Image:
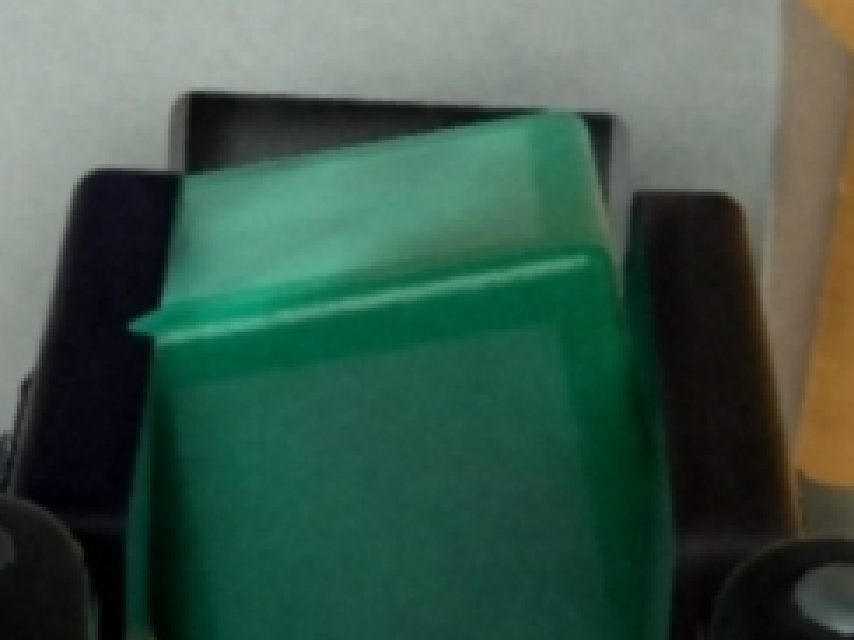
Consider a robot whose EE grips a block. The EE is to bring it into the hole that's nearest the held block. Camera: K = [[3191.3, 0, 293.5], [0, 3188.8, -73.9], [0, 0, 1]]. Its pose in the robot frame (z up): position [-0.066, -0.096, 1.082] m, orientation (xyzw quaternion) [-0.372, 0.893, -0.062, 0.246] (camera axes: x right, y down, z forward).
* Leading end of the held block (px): [396, 347]
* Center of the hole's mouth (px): [389, 319]
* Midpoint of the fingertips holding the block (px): [396, 308]
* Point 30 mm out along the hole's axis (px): [384, 438]
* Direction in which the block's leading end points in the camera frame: [0.03, -0.21, 0.98]
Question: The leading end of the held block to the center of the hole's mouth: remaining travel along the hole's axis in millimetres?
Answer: Unclear when looking along the axis: probably 0 to 21 mm. A side view would settle it.
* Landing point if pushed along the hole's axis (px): [397, 318]
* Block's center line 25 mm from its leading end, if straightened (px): [393, 453]
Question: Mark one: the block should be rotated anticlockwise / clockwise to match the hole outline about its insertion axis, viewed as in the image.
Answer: clockwise
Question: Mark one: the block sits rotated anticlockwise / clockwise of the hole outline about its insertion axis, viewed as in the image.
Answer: anticlockwise
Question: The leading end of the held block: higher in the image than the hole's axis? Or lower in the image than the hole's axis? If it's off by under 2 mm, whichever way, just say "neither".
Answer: neither
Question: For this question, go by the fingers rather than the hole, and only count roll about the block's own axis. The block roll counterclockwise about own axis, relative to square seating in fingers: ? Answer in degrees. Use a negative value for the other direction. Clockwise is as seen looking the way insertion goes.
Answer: 14
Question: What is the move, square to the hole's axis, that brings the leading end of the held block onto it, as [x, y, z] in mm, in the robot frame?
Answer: [0.3, 0.4, 0.2]
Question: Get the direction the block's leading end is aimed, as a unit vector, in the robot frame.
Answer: [0.58, -0.10, -0.81]
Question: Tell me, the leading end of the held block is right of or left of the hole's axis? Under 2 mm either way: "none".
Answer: none
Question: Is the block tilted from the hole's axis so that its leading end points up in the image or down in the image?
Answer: Up
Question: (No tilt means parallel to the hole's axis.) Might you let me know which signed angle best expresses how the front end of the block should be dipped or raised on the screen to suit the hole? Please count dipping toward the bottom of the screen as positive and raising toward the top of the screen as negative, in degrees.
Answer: +6°
